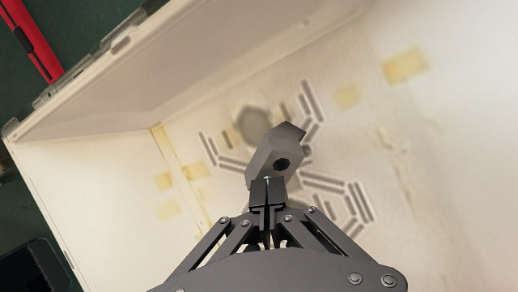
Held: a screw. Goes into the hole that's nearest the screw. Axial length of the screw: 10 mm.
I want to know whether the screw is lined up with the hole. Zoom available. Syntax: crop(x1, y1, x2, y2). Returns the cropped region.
crop(210, 110, 310, 210)
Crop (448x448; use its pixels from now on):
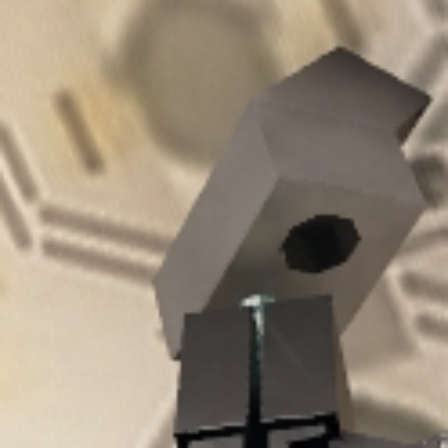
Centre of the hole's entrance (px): (320, 244)
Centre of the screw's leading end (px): (257, 305)
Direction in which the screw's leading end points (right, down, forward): [-0.10, -0.74, 0.67]
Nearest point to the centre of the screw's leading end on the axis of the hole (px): (324, 257)
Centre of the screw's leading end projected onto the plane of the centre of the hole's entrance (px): (253, 291)
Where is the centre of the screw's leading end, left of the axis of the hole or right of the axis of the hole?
Left
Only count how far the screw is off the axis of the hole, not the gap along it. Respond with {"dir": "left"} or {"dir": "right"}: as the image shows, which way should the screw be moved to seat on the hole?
{"dir": "right"}
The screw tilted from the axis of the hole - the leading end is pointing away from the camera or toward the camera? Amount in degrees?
Unclear from this view: probably between 16° toward and 14° away. I'd look again from closer, or from another side.
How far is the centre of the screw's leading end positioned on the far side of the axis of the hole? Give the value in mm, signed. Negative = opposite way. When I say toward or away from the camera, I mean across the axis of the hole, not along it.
+4
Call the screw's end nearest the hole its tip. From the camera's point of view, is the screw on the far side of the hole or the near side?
The far side
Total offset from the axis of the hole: 10 mm
